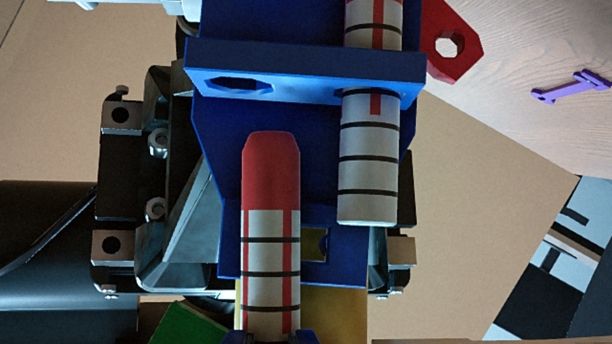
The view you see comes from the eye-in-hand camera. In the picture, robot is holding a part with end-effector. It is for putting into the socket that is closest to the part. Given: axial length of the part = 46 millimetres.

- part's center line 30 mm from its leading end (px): (270, 329)
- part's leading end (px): (271, 133)
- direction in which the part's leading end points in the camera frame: [0.00, -1.00, 0.09]
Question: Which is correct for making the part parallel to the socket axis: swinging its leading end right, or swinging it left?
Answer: right
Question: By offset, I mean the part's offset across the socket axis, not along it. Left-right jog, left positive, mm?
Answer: 5.3 mm
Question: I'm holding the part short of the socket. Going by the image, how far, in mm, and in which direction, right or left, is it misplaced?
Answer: 5.3 mm, right
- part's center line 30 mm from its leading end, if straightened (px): (259, 330)
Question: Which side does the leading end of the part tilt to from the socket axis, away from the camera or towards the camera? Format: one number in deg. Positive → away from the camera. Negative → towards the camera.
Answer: -1
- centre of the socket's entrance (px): (240, 85)
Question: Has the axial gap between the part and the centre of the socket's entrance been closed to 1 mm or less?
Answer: no
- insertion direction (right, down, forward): [0.06, -0.99, 0.11]
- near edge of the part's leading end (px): (272, 129)
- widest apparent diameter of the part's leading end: 50 px
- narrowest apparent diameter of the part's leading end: 7 px
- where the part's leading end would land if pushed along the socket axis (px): (274, 88)
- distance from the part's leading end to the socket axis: 5.3 mm
